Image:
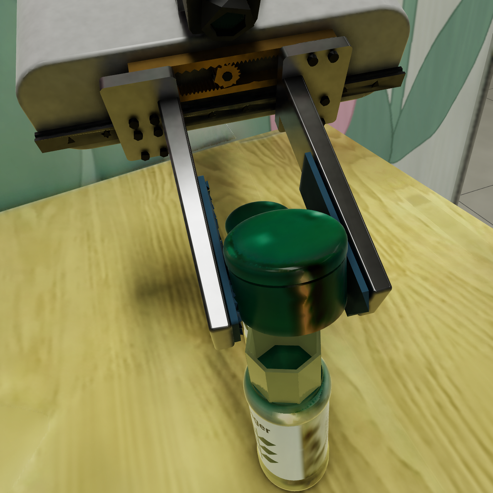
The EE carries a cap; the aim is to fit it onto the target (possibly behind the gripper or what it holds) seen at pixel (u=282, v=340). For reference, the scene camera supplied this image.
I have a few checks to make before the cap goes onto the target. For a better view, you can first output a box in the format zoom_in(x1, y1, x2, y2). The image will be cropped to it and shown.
zoom_in(120, 150, 400, 430)
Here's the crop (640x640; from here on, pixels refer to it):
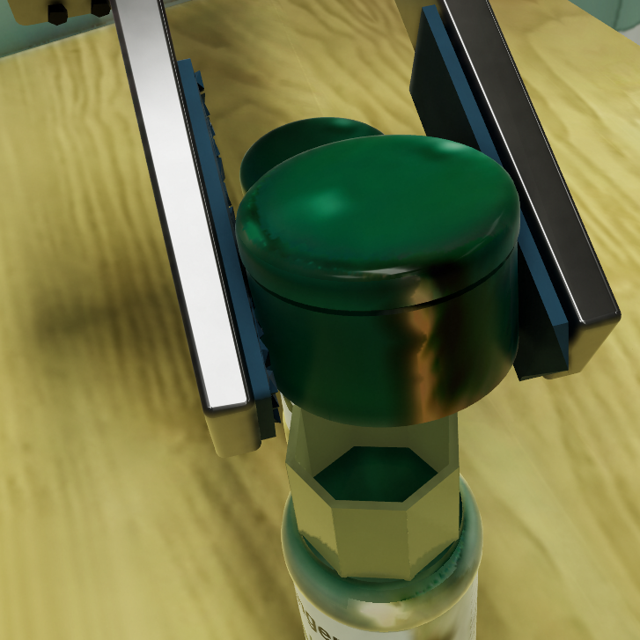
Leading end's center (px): [388, 339]
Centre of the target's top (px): [372, 435]
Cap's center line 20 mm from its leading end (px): [375, 215]
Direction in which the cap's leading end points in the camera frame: [0.14, 0.85, 0.51]
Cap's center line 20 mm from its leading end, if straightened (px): [382, 228]
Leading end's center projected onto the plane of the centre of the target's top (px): [396, 459]
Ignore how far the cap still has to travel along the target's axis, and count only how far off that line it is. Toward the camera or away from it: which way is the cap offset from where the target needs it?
Toward
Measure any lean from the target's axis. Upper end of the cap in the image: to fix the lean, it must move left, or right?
right
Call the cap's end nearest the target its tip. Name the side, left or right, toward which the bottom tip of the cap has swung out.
right
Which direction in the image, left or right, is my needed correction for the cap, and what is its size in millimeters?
Left, 3.5 mm
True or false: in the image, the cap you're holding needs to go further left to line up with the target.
True
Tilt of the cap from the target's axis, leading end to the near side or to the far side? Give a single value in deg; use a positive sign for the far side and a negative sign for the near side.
-9
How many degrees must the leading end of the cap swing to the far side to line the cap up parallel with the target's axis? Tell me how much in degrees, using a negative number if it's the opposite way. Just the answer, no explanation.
9
